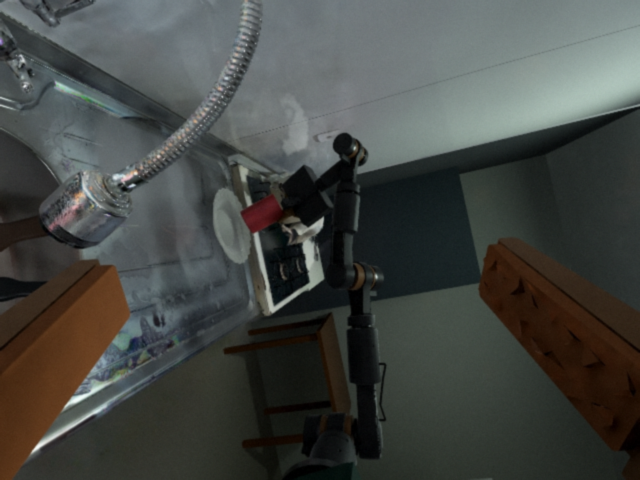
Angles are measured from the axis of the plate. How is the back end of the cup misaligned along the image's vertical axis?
Tilted up
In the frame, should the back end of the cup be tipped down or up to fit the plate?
down
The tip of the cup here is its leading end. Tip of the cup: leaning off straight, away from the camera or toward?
Toward
